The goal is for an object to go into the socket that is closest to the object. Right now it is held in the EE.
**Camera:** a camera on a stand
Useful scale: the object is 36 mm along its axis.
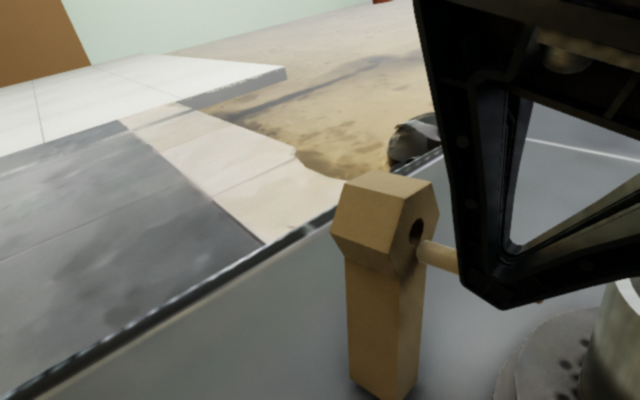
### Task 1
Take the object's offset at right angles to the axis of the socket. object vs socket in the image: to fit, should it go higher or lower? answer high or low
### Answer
high
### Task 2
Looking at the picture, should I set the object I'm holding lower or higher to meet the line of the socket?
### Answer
higher
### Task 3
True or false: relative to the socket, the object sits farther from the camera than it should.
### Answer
True
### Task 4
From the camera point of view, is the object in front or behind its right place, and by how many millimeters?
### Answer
Behind, 6.0 mm
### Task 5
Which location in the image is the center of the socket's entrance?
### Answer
(416, 232)
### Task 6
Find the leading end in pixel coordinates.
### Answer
(420, 249)
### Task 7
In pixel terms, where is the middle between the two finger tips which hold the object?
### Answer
(495, 280)
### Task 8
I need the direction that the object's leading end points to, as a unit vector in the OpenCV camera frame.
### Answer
[-0.73, -0.21, 0.65]
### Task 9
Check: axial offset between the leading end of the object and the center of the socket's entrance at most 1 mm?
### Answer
Yes
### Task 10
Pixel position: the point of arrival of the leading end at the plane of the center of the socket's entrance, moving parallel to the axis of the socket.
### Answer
(419, 249)
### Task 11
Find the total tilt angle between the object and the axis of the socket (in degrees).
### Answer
1°
